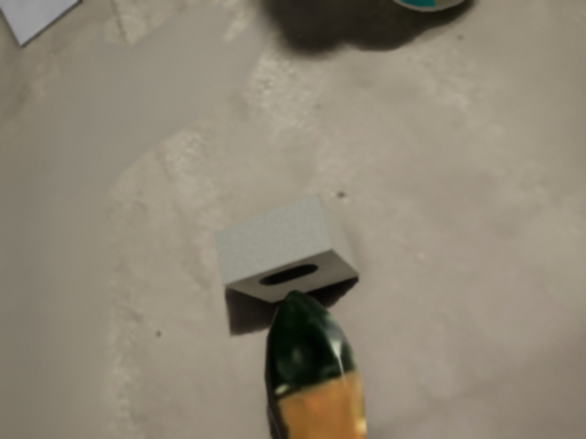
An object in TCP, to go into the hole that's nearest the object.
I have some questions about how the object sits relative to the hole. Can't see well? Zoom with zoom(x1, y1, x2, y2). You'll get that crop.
zoom(190, 179, 450, 439)
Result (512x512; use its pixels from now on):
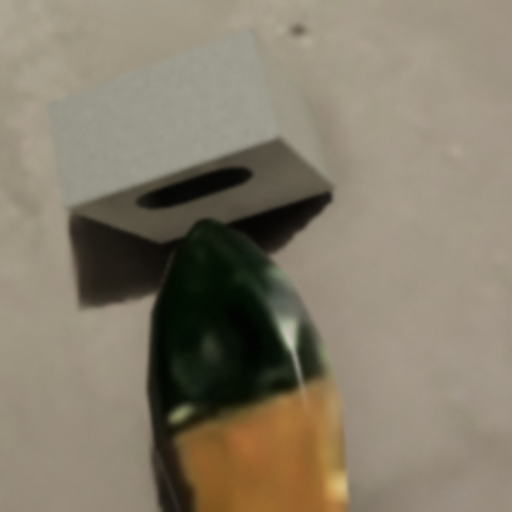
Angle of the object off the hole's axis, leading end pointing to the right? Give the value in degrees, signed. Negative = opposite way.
0
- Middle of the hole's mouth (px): (194, 189)
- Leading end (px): (204, 221)
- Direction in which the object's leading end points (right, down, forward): [-0.20, -0.89, 0.42]
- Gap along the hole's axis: 6.6 mm
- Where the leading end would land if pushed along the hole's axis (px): (198, 191)
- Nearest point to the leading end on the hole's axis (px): (200, 218)
